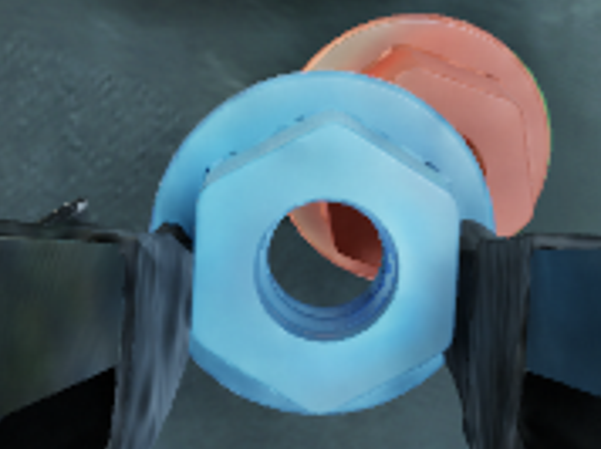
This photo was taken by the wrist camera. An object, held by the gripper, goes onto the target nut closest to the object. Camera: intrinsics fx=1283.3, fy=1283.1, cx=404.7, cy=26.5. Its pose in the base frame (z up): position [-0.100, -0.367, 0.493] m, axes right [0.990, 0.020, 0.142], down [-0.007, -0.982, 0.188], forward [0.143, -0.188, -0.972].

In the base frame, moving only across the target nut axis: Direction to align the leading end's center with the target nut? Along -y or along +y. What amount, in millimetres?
+y, 1 mm

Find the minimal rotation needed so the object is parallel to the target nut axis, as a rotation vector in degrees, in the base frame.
[9, 4, 0]

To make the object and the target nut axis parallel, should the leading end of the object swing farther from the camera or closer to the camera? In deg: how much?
Closer, 9 degrees

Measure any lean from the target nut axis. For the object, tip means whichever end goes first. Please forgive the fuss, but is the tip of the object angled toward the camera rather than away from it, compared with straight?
No

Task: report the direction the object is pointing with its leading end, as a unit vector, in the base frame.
[0.06, -0.15, -0.99]

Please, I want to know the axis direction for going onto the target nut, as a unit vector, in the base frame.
[0.00, 0.00, -1.00]
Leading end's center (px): [324, 240]
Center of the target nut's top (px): [430, 180]
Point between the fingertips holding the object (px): [322, 273]
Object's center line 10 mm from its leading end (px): [326, 262]
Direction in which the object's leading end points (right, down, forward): [-0.08, -0.04, 1.00]
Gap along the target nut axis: 17 mm
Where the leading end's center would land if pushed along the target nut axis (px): [312, 189]
